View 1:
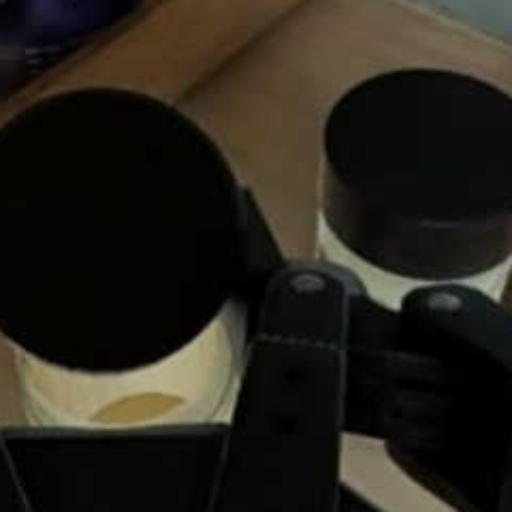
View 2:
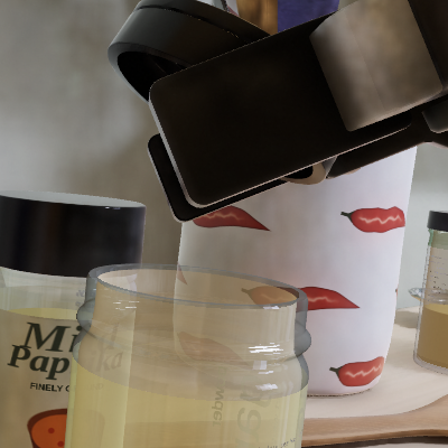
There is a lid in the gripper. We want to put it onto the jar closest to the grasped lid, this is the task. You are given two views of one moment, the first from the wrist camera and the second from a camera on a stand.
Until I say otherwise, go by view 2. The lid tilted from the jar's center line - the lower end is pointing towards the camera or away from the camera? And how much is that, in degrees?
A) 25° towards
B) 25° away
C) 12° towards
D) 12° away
C
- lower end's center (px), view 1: [100, 234]
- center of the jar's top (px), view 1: [120, 330]
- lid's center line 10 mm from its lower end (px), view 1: [102, 223]
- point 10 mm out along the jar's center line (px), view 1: [114, 304]
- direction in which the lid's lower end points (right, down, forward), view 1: [-0.08, 0.30, 0.95]
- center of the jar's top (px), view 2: [196, 281]
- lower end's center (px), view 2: [212, 118]
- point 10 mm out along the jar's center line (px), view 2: [201, 233]
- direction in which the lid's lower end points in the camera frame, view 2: [-0.53, 0.85, -0.06]
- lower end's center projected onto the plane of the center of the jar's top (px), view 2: [195, 281]
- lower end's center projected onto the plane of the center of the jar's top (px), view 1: [120, 329]
